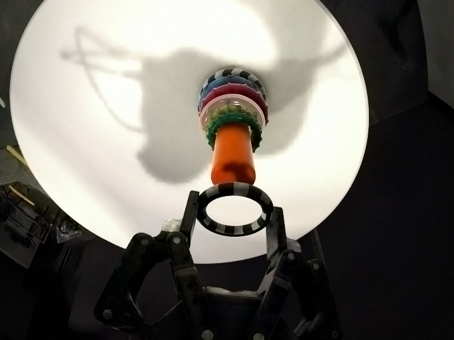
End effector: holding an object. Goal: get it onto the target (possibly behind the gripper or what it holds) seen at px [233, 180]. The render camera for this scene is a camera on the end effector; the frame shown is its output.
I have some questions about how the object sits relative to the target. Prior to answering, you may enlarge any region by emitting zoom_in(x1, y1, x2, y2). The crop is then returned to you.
zoom_in(160, 100, 300, 240)
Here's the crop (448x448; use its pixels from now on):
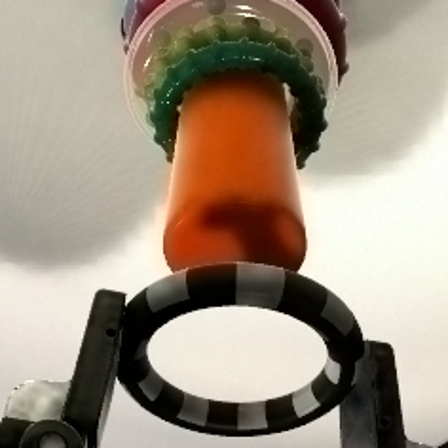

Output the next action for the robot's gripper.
It's lined up and straight, so slide it straight on.

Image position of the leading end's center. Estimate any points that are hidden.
(237, 344)

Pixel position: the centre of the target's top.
(234, 256)

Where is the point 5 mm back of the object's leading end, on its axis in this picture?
(237, 360)

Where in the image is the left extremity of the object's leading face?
(119, 341)

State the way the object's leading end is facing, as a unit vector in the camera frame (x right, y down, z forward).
[0.04, -0.64, 0.76]

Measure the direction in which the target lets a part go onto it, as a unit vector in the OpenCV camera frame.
[0.02, -0.66, 0.75]

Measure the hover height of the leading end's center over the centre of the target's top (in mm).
33 mm

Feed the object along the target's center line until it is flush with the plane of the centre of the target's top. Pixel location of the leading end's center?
(236, 251)
